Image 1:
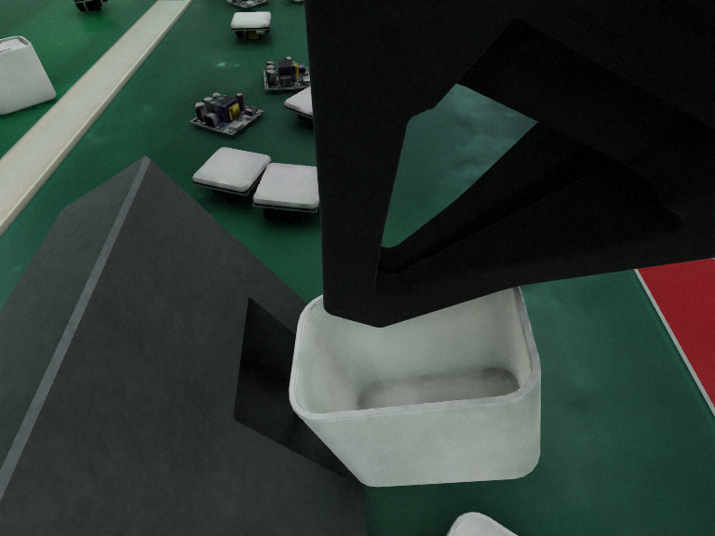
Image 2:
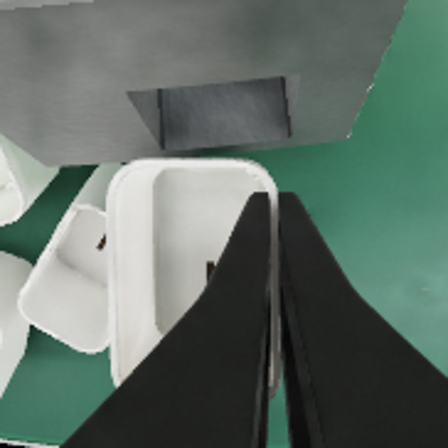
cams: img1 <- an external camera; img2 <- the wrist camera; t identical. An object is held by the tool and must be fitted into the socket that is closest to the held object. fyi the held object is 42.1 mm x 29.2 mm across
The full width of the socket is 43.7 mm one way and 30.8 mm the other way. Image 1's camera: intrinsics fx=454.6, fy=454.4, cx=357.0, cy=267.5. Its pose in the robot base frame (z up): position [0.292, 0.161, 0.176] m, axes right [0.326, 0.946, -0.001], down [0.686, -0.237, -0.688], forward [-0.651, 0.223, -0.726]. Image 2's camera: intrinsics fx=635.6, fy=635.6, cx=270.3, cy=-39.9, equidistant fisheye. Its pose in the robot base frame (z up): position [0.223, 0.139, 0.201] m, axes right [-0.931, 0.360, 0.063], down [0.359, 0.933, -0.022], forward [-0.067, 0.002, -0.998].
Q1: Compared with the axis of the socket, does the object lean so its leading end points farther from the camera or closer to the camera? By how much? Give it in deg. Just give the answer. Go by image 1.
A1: 8° closer
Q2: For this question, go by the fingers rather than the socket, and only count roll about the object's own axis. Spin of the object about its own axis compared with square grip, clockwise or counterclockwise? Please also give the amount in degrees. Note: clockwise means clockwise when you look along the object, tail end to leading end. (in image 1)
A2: 0°
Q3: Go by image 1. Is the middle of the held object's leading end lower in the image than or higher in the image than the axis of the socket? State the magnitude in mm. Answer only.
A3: 3.7 mm lower
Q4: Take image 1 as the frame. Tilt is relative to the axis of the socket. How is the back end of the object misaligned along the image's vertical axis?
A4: Tilted down
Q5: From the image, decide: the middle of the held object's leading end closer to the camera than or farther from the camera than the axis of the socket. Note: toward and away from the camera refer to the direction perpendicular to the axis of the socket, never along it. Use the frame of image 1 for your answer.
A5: closer
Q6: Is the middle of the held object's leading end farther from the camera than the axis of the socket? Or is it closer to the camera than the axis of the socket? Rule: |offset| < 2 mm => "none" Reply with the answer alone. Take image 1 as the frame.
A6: closer
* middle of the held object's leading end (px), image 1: (326, 398)
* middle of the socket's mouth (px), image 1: (300, 391)
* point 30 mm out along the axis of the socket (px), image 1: (410, 352)
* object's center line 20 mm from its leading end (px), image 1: (411, 389)
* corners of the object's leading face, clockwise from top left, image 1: (298, 306), (354, 391), (351, 478), (284, 409)
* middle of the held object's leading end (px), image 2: (201, 158)
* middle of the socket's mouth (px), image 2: (220, 119)
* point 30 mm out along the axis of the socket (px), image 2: (236, 265)
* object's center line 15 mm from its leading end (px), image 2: (202, 232)
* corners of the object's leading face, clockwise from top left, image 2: (122, 157), (260, 158), (261, 158), (159, 158)
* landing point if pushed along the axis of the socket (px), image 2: (198, 121)
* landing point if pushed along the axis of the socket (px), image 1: (298, 408)
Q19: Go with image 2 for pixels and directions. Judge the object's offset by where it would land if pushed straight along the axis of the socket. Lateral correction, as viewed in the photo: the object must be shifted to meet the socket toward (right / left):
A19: Right
